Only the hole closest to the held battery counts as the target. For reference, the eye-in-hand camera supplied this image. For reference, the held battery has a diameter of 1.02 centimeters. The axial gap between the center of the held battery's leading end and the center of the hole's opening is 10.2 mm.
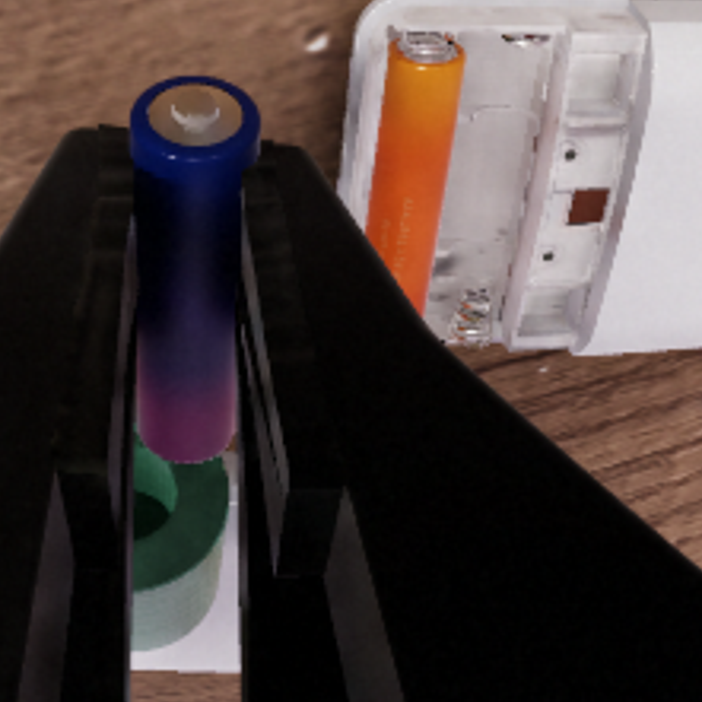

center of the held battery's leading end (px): [185, 426]
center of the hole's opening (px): [122, 492]
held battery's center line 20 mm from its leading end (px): [189, 306]
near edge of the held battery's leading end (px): [188, 467]
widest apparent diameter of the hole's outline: 108 px
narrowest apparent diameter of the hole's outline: 98 px
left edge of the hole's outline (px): [68, 493]
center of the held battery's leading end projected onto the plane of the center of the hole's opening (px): [185, 458]
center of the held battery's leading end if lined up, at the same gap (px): [118, 461]
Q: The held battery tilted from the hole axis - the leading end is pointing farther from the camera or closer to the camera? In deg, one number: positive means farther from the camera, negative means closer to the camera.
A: -12
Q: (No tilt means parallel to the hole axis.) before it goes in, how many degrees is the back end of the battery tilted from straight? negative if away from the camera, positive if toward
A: -12°
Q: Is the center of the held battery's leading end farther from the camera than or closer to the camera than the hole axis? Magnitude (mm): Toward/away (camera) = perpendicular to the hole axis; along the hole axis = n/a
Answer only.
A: 3.7 mm farther
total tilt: 12°
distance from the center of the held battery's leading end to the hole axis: 7.9 mm
